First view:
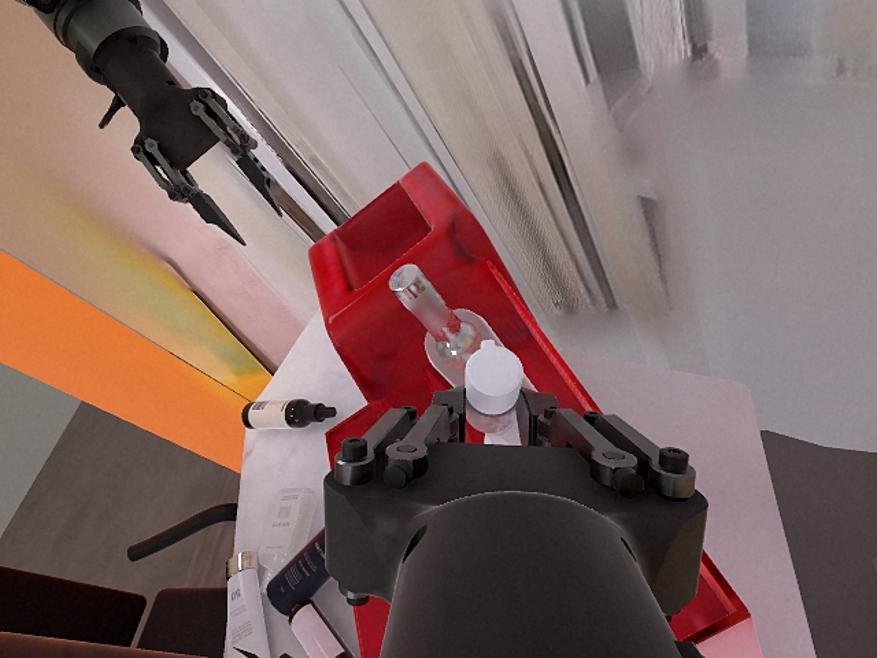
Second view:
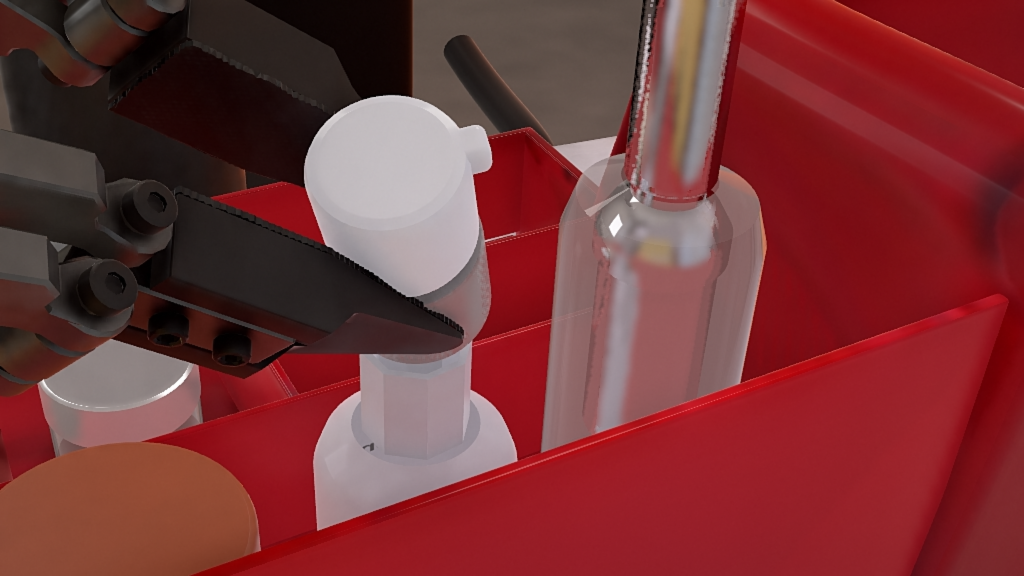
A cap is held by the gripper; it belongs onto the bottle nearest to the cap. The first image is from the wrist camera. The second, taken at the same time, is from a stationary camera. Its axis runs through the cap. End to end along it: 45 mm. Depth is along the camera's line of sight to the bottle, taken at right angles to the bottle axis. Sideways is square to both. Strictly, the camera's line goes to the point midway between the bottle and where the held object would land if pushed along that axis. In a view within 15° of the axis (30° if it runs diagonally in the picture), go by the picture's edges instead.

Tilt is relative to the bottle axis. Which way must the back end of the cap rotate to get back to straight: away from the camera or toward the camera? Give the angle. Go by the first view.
Away from the camera, 23°

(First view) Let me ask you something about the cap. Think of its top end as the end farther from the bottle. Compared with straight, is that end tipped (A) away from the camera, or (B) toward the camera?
B

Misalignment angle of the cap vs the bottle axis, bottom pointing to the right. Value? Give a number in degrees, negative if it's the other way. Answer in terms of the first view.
-16
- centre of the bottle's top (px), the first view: (497, 418)
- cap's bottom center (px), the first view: (489, 409)
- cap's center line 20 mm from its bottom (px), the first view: (491, 393)
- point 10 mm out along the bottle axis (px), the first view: (489, 409)
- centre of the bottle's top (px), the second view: (416, 343)
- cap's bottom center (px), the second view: (419, 300)
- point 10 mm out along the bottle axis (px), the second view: (416, 298)
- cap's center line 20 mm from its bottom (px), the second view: (406, 244)
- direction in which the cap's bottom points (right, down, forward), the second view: [0.04, 0.46, 0.89]
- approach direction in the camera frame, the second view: [-0.05, 0.81, 0.58]
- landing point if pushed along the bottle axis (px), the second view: (419, 342)
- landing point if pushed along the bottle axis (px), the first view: (496, 417)

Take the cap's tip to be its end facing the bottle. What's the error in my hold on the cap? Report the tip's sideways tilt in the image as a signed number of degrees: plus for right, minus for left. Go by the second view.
6°

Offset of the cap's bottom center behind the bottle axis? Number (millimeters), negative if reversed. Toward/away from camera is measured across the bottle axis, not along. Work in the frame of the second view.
0
